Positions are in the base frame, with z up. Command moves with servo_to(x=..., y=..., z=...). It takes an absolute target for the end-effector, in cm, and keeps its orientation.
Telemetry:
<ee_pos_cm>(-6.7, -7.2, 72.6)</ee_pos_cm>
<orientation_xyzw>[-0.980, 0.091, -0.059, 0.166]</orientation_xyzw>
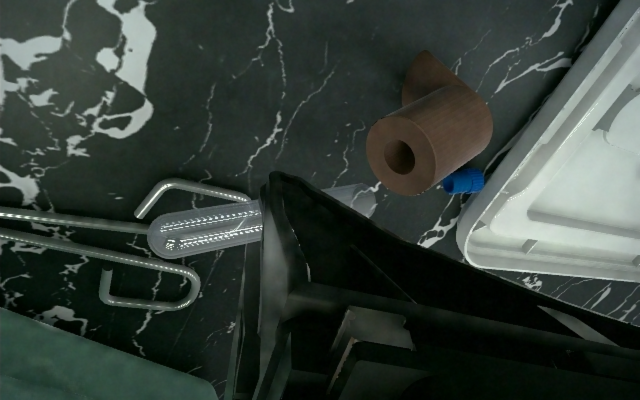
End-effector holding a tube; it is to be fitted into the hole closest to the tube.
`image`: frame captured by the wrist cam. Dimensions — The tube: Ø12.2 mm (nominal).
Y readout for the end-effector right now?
-7.2
